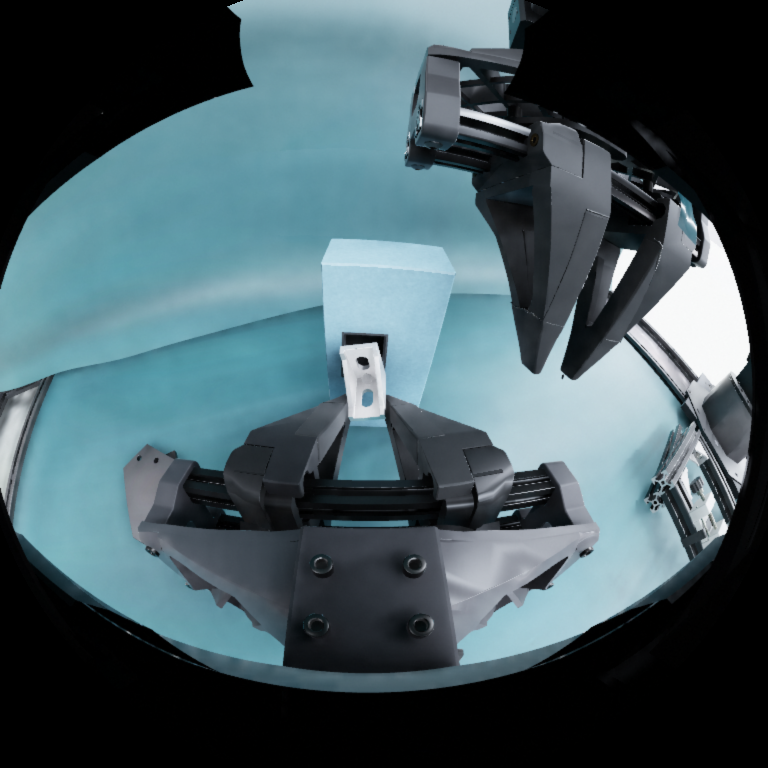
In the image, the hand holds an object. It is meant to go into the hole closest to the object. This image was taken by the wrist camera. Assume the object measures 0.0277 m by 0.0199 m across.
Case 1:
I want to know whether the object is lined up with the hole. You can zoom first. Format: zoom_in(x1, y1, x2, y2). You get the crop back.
zoom_in(300, 280, 440, 420)
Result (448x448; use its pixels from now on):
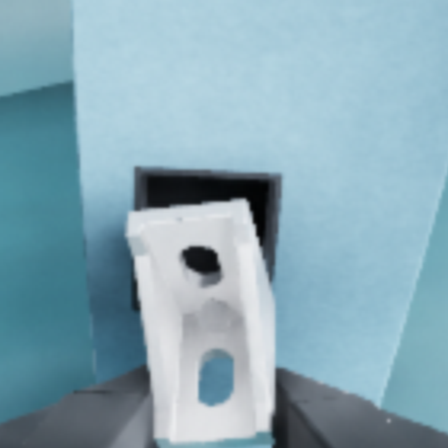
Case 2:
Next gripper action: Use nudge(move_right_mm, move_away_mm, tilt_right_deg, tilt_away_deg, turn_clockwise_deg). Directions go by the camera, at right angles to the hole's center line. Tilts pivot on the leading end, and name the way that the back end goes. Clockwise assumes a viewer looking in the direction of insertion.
nudge(0.0, 2.6, -1, -8, 13)
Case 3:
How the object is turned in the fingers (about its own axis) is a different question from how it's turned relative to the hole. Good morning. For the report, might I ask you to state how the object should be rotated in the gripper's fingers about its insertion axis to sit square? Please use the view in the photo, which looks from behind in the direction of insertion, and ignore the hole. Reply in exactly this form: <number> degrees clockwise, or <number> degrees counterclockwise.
11 degrees clockwise
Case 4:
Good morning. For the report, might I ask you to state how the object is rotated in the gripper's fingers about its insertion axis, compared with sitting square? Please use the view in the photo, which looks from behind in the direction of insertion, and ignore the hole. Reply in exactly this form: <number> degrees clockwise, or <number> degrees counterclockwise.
11 degrees counterclockwise
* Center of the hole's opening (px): (204, 247)
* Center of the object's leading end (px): (203, 260)
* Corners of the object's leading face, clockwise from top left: (124, 212), (250, 197), (274, 303), (164, 314)
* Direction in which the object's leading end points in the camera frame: [-0.02, -0.83, 0.56]
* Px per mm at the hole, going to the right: 5.8
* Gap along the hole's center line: 6 mm
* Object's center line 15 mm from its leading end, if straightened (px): (200, 328)
